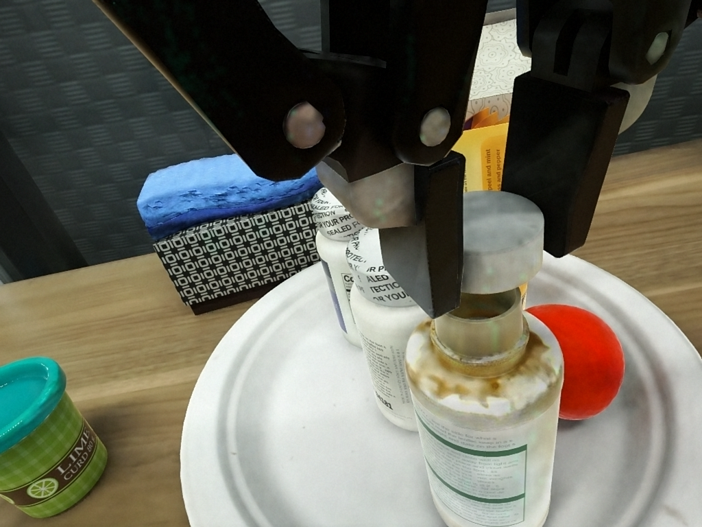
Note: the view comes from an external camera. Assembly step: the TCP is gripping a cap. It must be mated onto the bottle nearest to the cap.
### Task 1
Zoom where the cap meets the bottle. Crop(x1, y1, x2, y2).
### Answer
crop(400, 200, 570, 370)
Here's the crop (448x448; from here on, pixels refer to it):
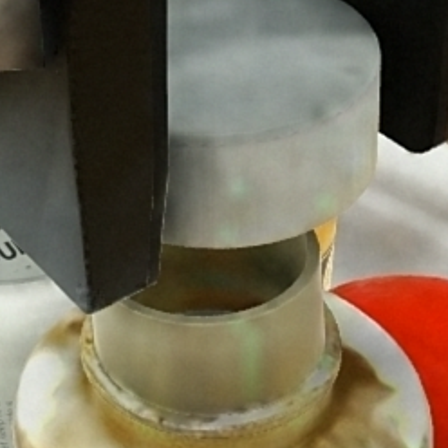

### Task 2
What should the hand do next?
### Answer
Tilt the cap's rear end 2 deg away from the viewer, pivoting on its leading end. Move the cap 1.5 mm to the left and 0.7 mm toward the viewer. Then slide it straight on.

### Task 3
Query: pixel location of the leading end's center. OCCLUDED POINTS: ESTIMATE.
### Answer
[213, 153]

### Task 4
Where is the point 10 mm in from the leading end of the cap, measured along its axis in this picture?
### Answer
[211, 59]

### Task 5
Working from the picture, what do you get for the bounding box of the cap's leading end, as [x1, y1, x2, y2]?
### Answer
[62, 72, 376, 251]

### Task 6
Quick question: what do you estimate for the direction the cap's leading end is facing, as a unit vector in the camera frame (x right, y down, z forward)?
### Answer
[0.19, 0.80, 0.57]

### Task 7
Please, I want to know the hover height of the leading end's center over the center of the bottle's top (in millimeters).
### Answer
10.3

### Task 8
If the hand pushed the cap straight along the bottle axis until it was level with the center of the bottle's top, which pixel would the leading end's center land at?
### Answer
[217, 242]
